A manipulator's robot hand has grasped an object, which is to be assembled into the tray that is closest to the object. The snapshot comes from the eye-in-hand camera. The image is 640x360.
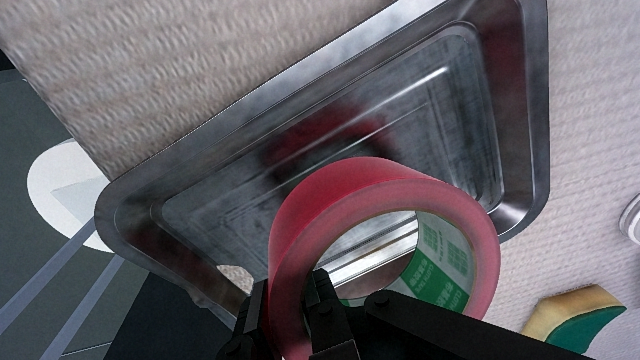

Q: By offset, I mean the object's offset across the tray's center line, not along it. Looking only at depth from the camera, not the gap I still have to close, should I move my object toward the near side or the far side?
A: Toward the near side.

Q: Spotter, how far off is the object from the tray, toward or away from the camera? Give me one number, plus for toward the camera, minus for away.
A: -1.6 mm

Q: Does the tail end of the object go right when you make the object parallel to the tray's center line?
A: no

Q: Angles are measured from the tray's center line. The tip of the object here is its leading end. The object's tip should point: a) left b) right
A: b

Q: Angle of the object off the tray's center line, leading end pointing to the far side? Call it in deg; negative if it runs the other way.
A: 13.1

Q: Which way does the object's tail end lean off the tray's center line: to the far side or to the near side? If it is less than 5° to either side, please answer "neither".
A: near side
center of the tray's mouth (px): [350, 218]
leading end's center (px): [358, 243]
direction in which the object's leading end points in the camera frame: [-0.19, -0.26, 0.95]
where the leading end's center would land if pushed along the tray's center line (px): [349, 220]
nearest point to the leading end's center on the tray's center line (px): [359, 240]
